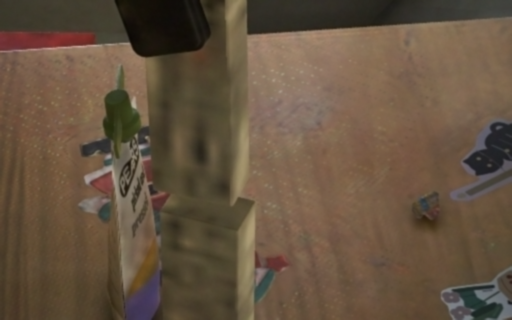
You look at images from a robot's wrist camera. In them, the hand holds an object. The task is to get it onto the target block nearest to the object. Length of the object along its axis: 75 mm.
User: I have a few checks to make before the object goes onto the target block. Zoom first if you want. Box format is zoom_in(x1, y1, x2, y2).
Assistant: zoom_in(80, 0, 390, 310)
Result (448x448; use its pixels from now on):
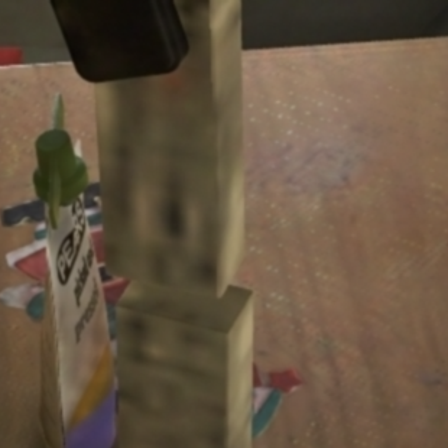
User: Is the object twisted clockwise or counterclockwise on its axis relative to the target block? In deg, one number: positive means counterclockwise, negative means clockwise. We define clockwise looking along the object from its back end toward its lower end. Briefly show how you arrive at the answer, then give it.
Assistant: Across its lower end, its midline runs from [118, 253] to [233, 277]
Matched to the target block, that would run from [118, 253] to [233, 278]
So it's rolled about 1° counterclockwise
Final answer: 1
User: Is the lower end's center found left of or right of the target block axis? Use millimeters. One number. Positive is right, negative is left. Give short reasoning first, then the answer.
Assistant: Lower end at [175, 265], target block at [184, 297]
Gap along the axis ≈ 8.0 mm
Pushed straight on, it lands at [176, 296]
Its miss has a component of 8.3 px left
Scale that way ≈ 4.91 px/mm
Offset = 8.3 / 4.91 = 1.7 mm
Final answer: -1.7
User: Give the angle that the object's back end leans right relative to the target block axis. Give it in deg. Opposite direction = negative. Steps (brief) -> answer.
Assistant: Lower end at [175, 265]
30 mm back along its center line: [169, 145]
If it were straight, that would be at [173, 146]
The difference has a component of 3.7 px left
At about 5.13 px/mm, that's 3.7 / 5.13 = 0.7 mm
Its back end leans asin(0.7 / 30) = 1° that way, so its lower end points right
Final answer: -1
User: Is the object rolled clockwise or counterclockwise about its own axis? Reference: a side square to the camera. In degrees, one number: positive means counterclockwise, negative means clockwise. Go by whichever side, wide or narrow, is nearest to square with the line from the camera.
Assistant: -23
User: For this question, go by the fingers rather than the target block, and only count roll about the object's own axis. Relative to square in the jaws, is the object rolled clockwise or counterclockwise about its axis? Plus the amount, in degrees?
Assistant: 0°
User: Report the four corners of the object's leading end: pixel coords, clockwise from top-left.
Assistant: [131, 232], [246, 255], [220, 300], [104, 275]
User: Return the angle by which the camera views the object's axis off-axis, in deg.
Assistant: 51
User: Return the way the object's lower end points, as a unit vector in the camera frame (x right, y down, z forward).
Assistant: [0.02, 0.79, 0.61]
